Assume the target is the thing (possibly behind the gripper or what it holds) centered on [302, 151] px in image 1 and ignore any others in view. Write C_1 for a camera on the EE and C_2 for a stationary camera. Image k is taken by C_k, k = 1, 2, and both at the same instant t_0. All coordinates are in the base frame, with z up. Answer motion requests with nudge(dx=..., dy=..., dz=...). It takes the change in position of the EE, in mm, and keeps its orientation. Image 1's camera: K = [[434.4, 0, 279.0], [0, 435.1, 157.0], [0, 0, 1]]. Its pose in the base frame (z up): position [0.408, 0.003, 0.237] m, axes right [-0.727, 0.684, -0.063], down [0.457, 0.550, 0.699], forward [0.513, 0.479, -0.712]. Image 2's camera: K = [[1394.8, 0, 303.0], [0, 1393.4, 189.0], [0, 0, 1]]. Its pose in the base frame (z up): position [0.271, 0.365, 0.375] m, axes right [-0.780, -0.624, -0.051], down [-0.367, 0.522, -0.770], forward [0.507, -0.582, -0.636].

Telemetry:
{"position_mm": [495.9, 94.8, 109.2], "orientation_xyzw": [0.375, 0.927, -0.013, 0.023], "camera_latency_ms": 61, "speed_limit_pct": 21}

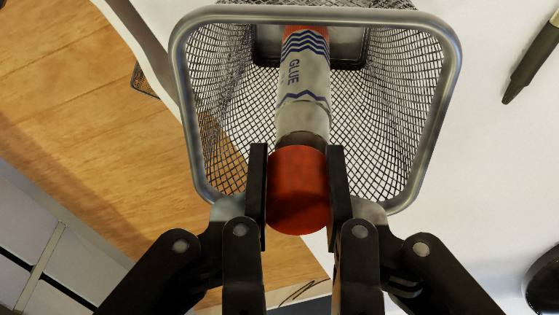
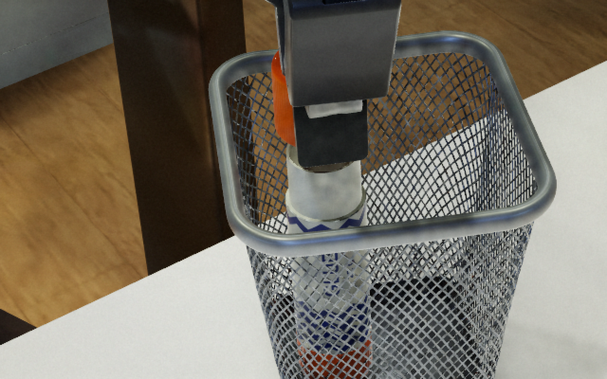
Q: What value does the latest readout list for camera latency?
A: 61 ms
